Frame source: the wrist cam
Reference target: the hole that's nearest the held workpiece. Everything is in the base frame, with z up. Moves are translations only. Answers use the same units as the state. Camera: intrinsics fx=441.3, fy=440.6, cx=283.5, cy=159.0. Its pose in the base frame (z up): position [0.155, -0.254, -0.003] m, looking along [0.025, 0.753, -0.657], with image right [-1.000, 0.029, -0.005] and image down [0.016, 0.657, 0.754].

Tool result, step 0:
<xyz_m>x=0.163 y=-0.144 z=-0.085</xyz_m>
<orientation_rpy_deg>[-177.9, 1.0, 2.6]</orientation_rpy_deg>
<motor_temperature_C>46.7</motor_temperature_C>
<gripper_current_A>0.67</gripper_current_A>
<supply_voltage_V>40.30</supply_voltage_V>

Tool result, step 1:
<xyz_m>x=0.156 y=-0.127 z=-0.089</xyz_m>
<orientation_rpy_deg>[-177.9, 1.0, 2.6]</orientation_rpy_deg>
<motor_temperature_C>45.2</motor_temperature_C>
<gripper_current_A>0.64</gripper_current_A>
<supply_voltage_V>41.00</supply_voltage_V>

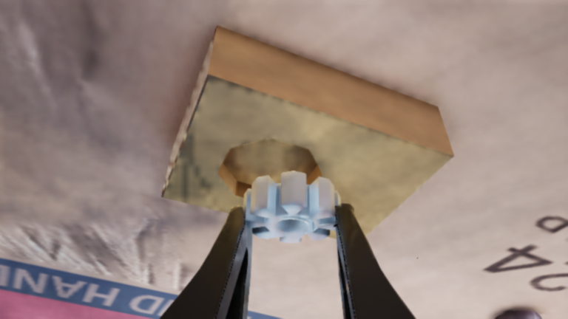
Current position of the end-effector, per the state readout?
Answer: x=0.156 y=-0.127 z=-0.089
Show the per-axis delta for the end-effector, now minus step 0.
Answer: x=-0.007 y=0.017 z=-0.004
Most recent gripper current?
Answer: 0.64 A
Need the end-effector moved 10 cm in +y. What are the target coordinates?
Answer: x=0.156 y=-0.027 z=-0.089
